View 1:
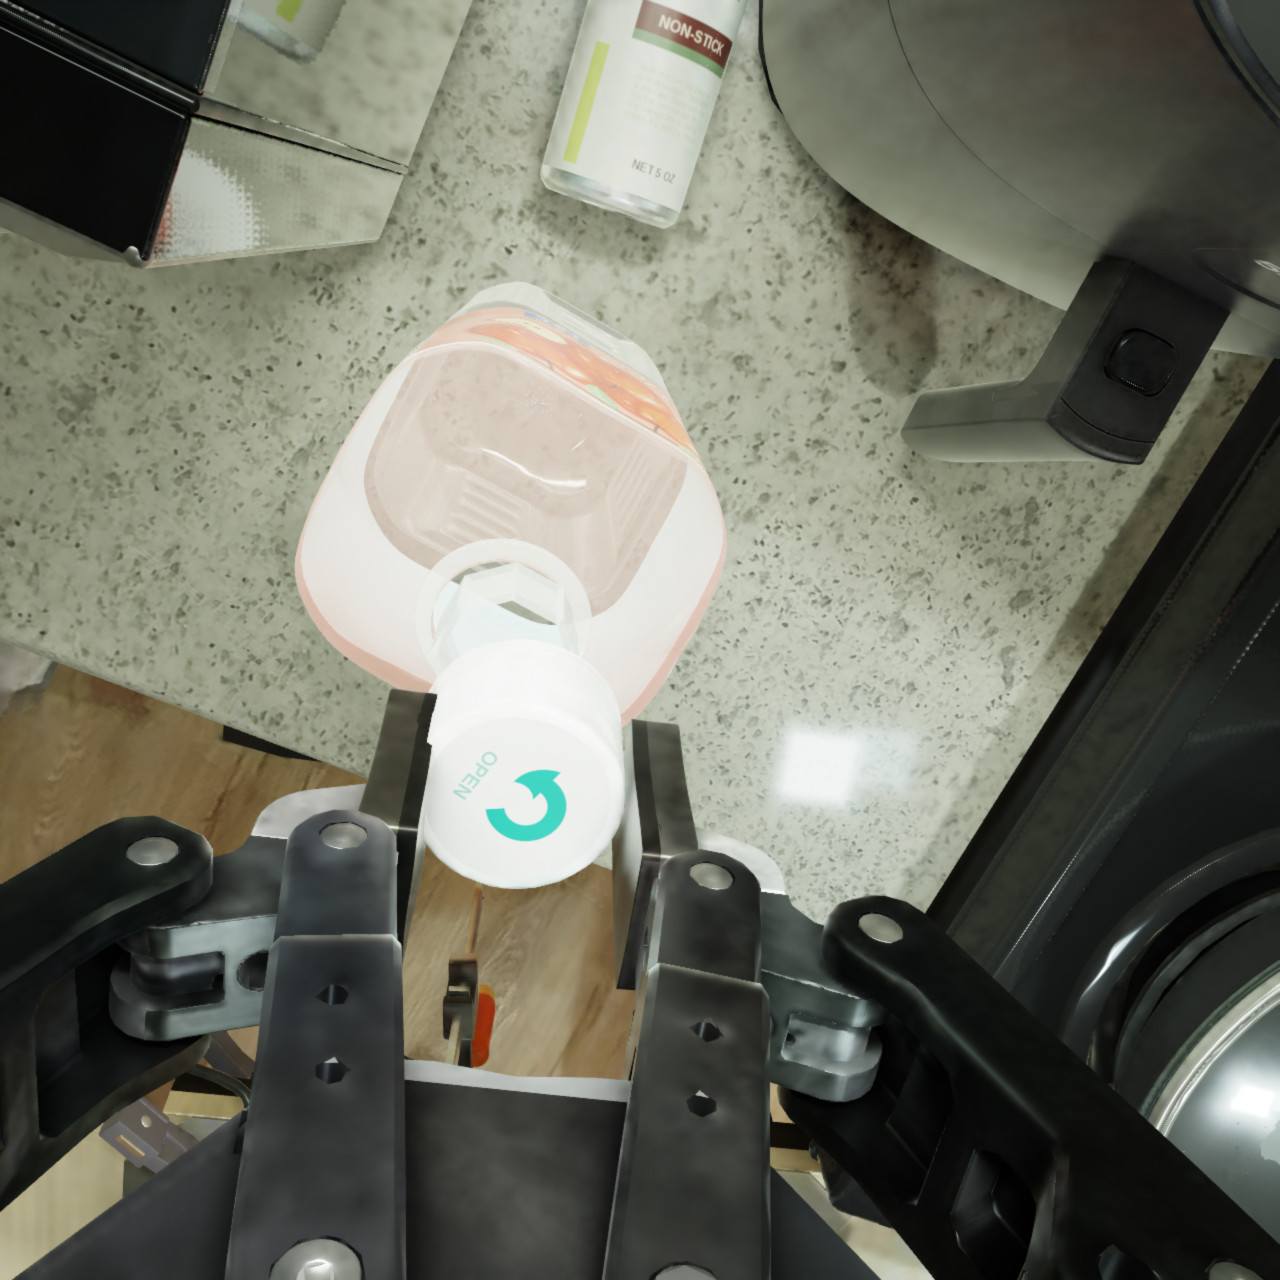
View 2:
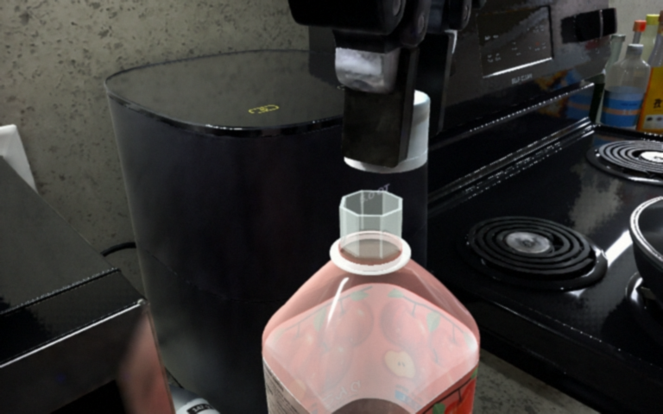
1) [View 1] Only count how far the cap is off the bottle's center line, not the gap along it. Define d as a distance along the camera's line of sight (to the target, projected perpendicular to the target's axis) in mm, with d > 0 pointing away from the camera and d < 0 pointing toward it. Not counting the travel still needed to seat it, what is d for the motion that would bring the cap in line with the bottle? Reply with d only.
-3.7

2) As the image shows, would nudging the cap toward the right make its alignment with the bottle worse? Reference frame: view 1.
Yes

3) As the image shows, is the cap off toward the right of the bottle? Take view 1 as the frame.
Yes
